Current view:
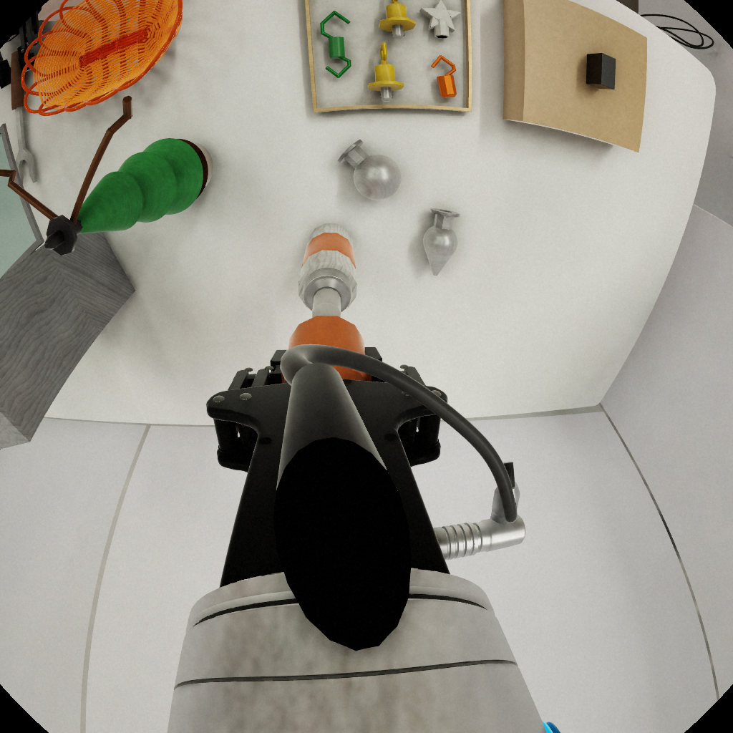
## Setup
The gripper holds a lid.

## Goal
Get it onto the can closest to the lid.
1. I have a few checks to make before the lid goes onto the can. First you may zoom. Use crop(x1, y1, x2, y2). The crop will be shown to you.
crop(260, 260, 390, 390)
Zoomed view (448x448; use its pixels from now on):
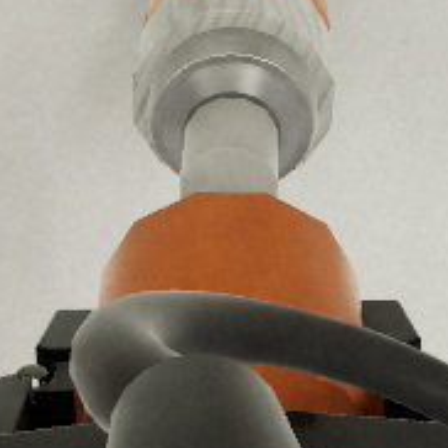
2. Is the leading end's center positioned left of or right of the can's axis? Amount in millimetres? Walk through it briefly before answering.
Leading end at [228, 296], can at [228, 190]
Gap along the axis ≈ 26.6 mm
Pushed straight on, it lands at [232, 208]
Its miss has a component of 4.0 px right
Scale that way ≈ 5.39 px/mm
Offset = 4.0 / 5.39 = 0.7 mm
Final answer: Right, 0.7 mm
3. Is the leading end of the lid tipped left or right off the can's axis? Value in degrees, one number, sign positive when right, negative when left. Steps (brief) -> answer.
Leading end at [228, 296]
10 mm back along its center line: [229, 334]
If it were straight, that would be at [227, 335]
The difference has a component of 1.4 px right
At about 6.19 px/mm, that's 1.4 / 6.19 = 0.2 mm
Its tail end leans asin(0.2 / 10) = 1° that way, so its leading end points left
Final answer: -1
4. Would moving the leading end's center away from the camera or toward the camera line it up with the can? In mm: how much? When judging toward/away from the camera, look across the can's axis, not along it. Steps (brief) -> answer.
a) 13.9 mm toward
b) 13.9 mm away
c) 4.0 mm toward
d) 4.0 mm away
Leading end at [228, 296], can at [228, 190]
Gap along the axis ≈ 26.6 mm
Pushed straight on, it lands at [232, 208]
Its miss has a component of 18.2 px away from the camera
Scale that way ≈ 4.51 px/mm
Offset = 18.2 / 4.51 = 4.0 mm
Final answer: c
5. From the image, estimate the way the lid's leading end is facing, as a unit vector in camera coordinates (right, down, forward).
[-0.10, -0.66, 0.74]
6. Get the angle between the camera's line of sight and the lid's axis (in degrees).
38°
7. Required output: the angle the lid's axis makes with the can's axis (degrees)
1°
